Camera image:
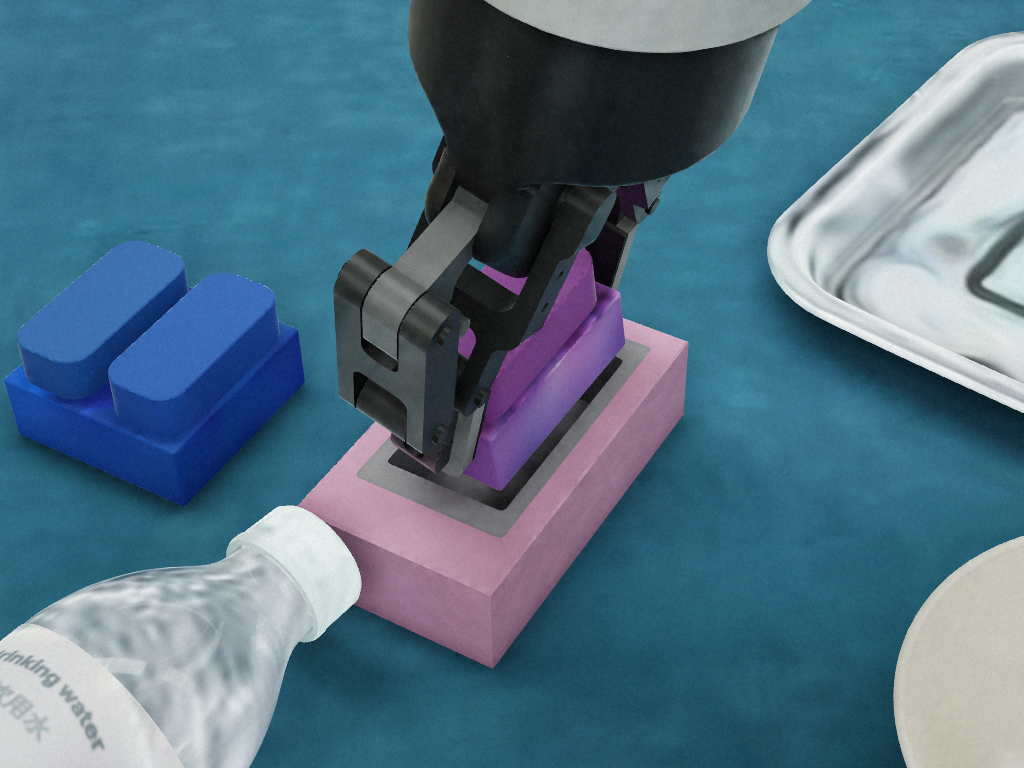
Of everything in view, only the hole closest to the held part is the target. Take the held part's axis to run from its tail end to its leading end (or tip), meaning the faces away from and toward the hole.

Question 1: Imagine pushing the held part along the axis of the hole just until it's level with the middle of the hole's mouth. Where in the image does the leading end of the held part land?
(520, 408)
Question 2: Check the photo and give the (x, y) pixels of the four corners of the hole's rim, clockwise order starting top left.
(514, 318), (625, 360), (503, 512), (385, 462)
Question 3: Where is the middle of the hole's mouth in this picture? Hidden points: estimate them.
(509, 410)
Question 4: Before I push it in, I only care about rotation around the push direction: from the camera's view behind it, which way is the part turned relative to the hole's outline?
Clockwise
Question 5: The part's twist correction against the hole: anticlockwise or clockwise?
The twist correction is anticlockwise.
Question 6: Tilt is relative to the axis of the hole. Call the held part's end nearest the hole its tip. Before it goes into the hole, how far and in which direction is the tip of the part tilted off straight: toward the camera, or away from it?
4.3° away from the camera
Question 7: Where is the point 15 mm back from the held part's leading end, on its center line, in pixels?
(514, 358)
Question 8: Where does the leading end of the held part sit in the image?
(520, 396)
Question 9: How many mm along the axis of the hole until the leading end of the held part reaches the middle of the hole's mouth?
5 mm
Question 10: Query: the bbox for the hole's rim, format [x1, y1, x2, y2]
[385, 318, 625, 512]
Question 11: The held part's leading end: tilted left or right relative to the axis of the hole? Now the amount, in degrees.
right, 5.6°
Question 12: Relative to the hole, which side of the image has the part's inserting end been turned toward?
Right
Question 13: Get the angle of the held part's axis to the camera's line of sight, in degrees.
42.8°
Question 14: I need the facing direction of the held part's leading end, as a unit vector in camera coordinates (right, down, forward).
[0.11, 0.68, 0.73]
